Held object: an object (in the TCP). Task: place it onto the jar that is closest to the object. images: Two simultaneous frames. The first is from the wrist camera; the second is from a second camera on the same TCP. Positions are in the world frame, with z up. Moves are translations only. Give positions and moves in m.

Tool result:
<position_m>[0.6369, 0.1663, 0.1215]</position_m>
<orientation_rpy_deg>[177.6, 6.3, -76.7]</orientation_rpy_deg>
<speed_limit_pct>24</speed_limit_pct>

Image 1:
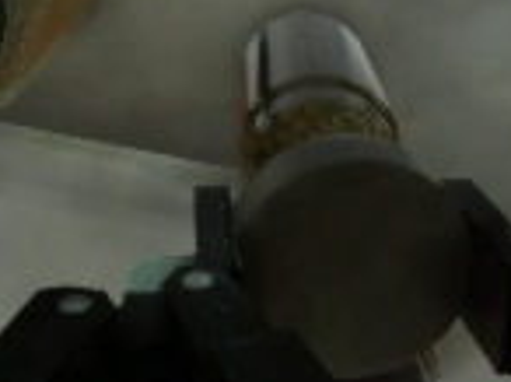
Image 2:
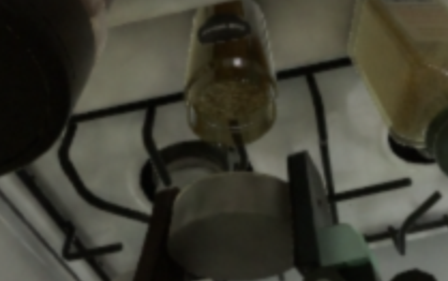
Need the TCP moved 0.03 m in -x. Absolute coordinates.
[0.6069, 0.1663, 0.1215]
